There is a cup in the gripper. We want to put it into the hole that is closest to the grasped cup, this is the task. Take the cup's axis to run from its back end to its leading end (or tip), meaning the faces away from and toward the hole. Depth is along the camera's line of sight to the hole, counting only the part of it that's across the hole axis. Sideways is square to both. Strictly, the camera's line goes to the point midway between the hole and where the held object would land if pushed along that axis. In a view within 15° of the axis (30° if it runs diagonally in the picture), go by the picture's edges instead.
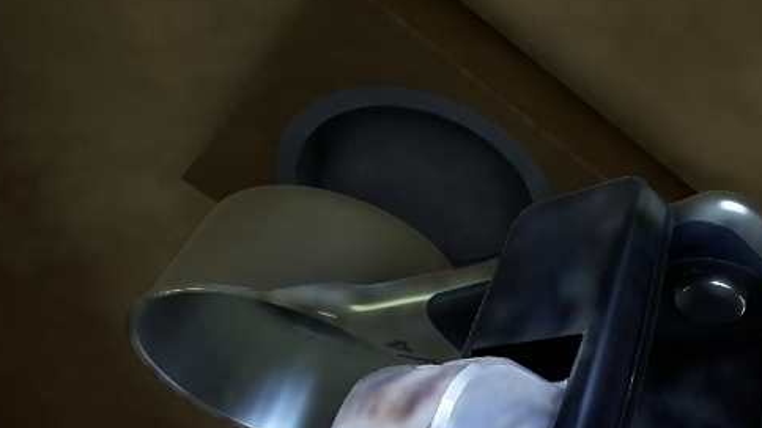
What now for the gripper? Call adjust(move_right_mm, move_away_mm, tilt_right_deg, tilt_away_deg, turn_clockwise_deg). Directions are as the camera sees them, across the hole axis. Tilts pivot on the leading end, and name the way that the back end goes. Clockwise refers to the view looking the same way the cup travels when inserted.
adjust(8.6, 3.7, -2, -8, 0)
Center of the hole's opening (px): [414, 205]
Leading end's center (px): [339, 268]
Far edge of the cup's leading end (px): [314, 323]
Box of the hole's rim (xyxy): [295, 105, 535, 289]
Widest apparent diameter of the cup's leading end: 270 px
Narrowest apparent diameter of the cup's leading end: 136 px
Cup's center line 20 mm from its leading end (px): [298, 357]
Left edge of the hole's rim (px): [299, 153]
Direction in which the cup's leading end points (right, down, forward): [0.20, -0.69, 0.70]
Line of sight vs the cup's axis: 61 degrees
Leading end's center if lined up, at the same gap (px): [373, 295]
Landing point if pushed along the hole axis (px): [384, 179]
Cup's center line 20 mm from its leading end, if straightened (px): [297, 349]
